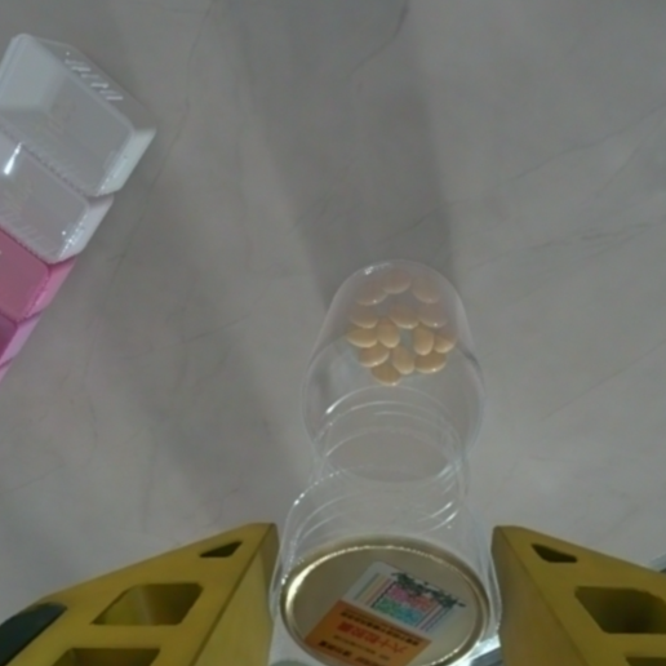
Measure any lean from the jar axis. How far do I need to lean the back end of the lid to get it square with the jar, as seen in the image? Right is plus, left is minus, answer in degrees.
-2°

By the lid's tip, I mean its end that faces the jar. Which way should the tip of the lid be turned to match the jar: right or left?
Right

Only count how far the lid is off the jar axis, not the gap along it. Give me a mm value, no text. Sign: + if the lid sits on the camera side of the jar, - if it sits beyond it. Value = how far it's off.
-4

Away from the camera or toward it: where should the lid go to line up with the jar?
Toward it
